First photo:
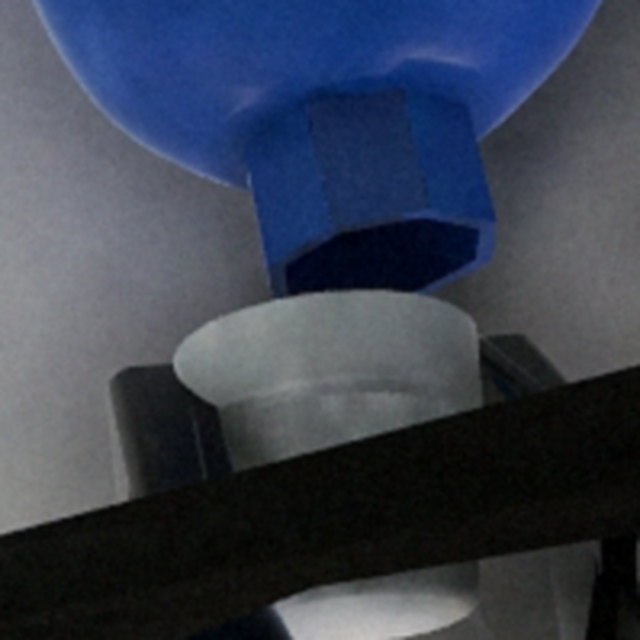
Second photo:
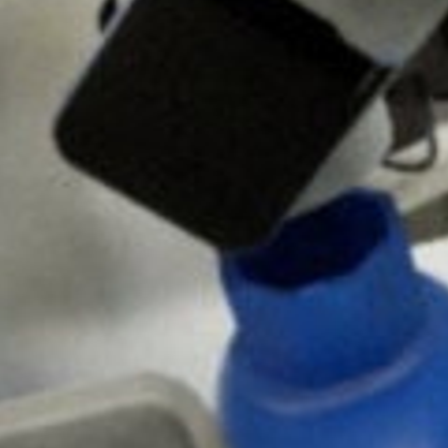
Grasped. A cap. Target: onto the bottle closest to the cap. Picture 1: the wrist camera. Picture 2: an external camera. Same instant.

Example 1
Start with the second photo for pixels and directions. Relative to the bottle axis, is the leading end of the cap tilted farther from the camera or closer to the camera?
closer
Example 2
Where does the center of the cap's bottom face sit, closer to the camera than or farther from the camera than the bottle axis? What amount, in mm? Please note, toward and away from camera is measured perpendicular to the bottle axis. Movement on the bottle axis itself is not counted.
6.0 mm farther
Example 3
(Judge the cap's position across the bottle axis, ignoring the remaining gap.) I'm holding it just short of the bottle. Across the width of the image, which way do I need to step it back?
To the right.
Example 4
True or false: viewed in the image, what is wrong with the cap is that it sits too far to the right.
False
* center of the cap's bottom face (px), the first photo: (322, 344)
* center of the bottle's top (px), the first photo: (380, 262)
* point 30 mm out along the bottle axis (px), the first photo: (458, 612)
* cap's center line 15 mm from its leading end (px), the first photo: (347, 516)
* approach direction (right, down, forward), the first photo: [-0.11, -0.92, 0.38]
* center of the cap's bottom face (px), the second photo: (271, 166)
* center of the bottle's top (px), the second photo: (309, 237)
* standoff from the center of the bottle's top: 5.6 mm
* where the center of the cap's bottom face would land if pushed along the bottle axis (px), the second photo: (285, 212)
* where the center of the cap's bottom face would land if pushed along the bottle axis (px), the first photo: (309, 284)
